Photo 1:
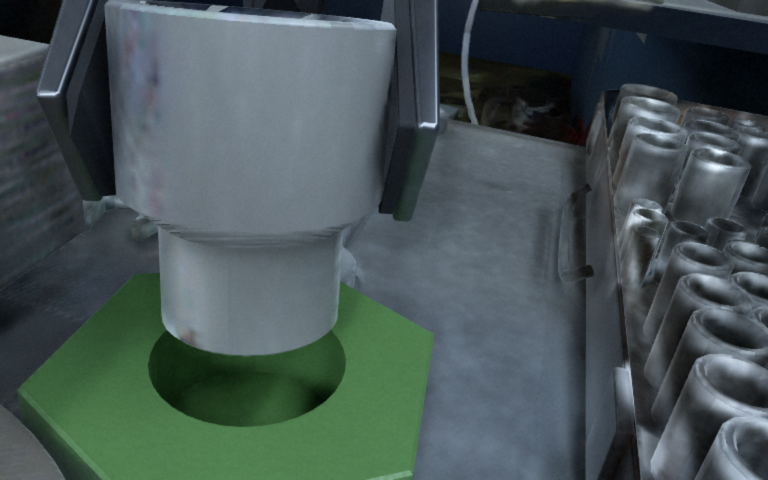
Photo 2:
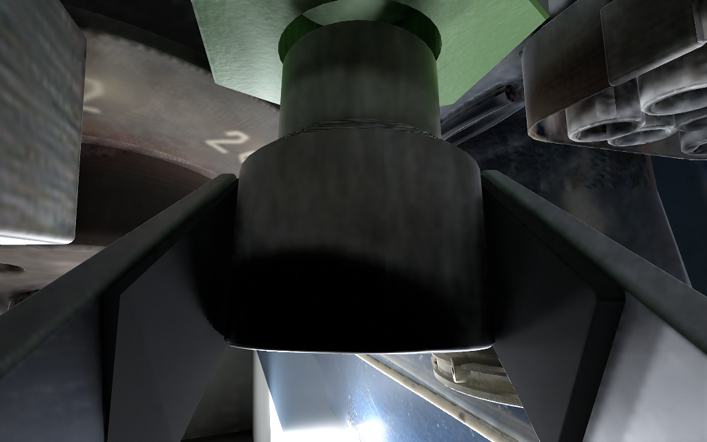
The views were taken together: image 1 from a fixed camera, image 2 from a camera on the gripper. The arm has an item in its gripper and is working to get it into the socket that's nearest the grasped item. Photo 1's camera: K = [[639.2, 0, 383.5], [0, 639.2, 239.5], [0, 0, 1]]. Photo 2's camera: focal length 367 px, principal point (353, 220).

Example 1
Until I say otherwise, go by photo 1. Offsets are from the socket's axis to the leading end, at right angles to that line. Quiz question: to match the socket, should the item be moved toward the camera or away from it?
Toward it

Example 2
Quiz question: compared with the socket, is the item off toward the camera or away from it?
Away from it

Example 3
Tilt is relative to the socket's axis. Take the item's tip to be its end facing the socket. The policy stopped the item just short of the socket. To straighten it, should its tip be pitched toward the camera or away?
Its tip should be pitched away from the camera.

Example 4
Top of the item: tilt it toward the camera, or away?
Toward
